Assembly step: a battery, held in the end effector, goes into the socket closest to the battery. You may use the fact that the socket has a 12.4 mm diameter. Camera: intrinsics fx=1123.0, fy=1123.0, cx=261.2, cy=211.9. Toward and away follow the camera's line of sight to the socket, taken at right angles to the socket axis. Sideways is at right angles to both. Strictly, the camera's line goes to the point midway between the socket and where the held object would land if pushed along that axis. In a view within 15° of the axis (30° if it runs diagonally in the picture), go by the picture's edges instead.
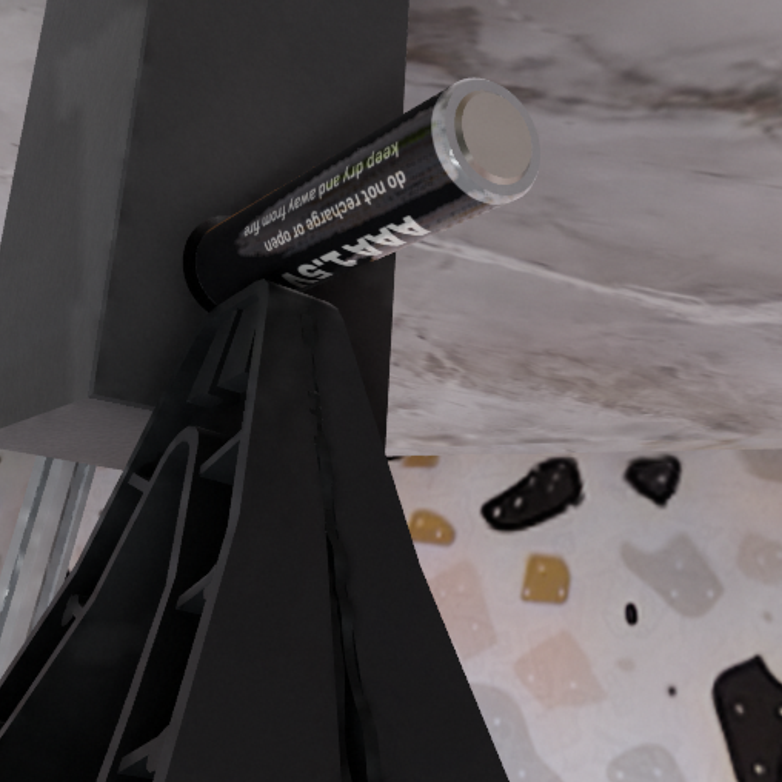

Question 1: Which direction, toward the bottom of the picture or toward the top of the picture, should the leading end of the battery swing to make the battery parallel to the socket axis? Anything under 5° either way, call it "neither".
neither
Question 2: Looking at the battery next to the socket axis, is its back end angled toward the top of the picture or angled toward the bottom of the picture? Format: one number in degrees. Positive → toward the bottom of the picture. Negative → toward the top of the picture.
-1
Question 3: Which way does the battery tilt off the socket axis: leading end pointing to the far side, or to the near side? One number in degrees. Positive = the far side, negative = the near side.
0
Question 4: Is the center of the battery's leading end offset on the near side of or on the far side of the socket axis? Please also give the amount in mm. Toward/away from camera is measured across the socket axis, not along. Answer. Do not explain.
Near side, 1.6 mm
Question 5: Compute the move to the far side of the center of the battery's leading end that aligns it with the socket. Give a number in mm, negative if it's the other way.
1.6
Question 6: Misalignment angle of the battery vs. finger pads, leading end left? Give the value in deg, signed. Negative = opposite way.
1
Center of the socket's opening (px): (231, 268)
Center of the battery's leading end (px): (229, 271)
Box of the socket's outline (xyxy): [182, 215, 278, 321]
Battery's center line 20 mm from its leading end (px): (327, 221)
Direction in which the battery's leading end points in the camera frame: [-0.50, 0.29, 0.82]
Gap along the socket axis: 1.8 mm
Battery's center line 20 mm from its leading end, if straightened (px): (329, 224)
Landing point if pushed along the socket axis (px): (221, 275)
